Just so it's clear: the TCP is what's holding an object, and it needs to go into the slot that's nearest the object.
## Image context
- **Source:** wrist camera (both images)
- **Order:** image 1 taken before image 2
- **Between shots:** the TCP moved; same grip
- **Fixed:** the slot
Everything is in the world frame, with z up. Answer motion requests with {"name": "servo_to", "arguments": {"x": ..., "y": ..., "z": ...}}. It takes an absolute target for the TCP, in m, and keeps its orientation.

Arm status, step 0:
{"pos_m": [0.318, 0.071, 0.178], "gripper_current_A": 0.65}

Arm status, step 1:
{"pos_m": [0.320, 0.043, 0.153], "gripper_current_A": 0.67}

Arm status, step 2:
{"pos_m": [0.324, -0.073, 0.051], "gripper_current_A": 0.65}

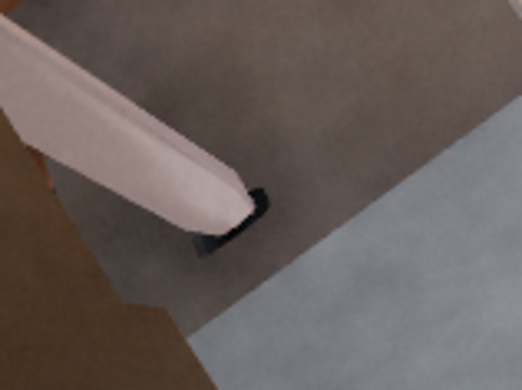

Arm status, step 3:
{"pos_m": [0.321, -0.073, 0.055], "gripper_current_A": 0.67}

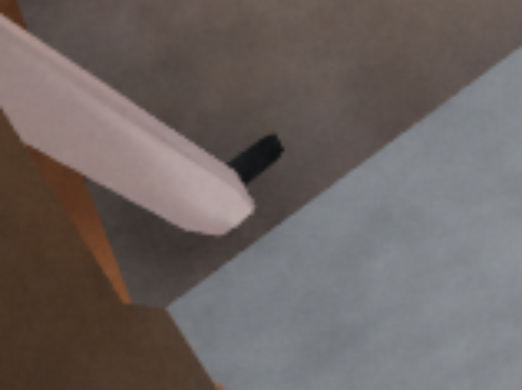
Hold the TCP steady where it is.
{"name": "servo_to", "arguments": {"x": 0.321, "y": -0.073, "z": 0.055}}
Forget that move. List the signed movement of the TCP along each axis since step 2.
[-0.003, 0.000, 0.004]
